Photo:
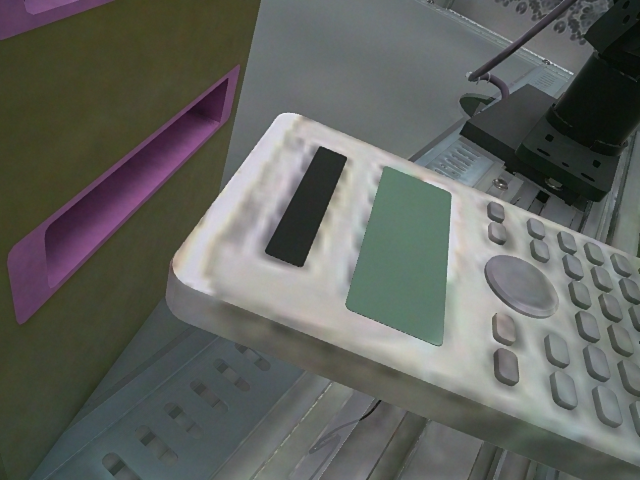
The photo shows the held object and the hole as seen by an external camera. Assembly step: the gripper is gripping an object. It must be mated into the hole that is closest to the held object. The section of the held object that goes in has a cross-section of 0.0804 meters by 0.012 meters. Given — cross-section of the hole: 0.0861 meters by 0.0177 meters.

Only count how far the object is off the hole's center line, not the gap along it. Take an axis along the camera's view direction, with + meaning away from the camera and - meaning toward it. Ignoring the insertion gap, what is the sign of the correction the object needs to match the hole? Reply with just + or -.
+
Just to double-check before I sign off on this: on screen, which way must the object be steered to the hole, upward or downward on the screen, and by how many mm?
Downward, 1.1 mm
